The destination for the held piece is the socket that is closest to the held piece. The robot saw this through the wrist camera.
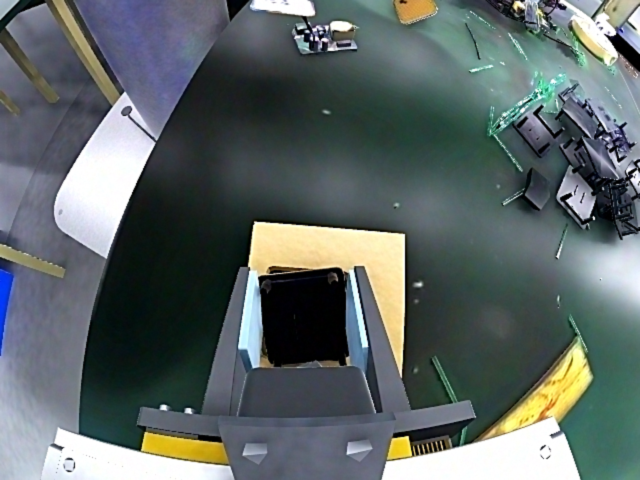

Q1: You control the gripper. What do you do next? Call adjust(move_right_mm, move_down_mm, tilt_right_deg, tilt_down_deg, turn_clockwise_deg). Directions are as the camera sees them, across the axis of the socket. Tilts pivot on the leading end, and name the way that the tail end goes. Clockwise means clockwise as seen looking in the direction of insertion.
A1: adjust(0.4, -1.8, 1, -21, 11)
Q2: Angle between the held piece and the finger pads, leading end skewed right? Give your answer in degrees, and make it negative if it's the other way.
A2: 1
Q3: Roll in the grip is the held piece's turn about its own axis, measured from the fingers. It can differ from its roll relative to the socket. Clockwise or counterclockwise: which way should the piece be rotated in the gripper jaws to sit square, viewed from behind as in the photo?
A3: Clockwise
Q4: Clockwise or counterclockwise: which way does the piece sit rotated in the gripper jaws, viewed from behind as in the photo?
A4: Counterclockwise
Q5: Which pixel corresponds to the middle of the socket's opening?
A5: (305, 314)
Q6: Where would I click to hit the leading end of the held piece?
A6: (304, 317)
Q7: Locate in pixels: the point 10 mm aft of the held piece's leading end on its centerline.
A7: (304, 324)
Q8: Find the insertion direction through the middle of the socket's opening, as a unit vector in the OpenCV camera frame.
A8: [-0.06, 0.29, 0.96]
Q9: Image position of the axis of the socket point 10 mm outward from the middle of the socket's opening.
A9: (305, 313)
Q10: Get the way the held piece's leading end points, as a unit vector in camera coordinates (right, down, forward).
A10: [-0.04, -0.07, 1.00]
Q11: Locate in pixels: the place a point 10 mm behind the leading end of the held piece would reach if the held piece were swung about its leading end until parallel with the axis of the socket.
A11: (304, 316)
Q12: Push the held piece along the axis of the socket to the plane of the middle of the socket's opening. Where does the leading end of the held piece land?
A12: (304, 318)
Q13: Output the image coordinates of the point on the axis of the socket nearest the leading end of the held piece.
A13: (305, 313)
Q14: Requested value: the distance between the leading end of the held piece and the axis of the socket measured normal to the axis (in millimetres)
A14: 2
